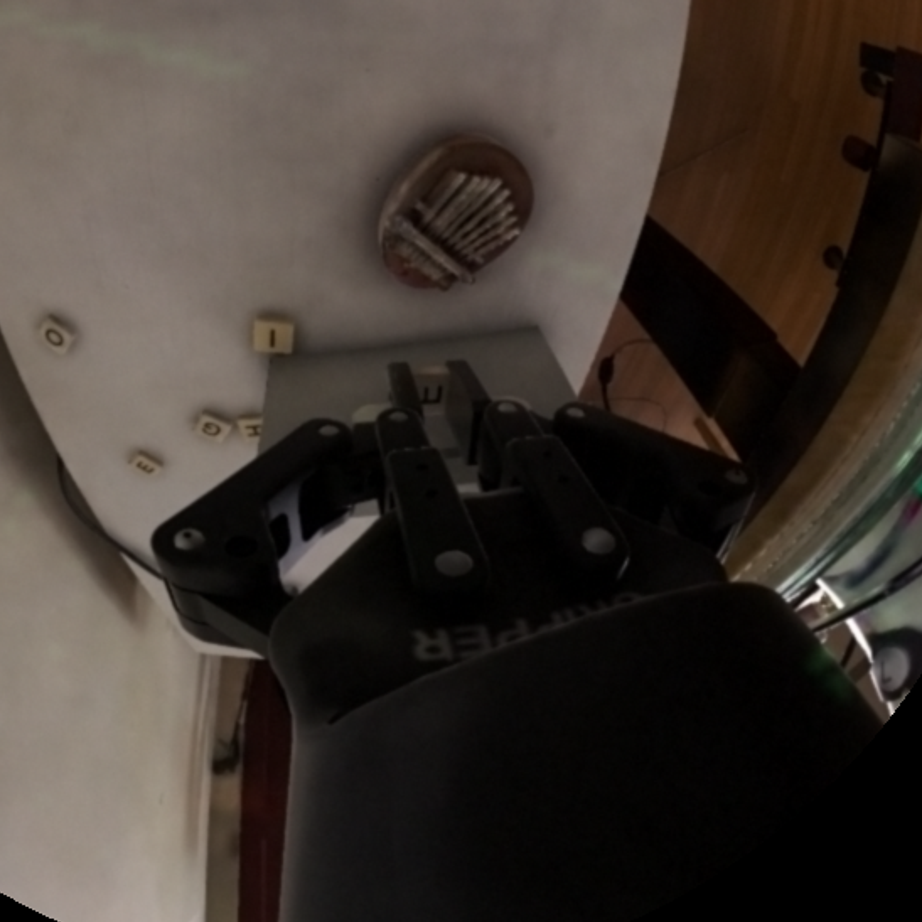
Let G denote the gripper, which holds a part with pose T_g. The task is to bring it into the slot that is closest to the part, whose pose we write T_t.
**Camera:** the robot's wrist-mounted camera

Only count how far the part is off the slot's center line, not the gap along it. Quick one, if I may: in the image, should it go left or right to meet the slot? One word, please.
right
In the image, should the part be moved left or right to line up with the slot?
Right
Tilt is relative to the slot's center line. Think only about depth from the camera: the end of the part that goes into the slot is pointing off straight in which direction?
Toward the camera
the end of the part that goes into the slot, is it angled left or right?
left
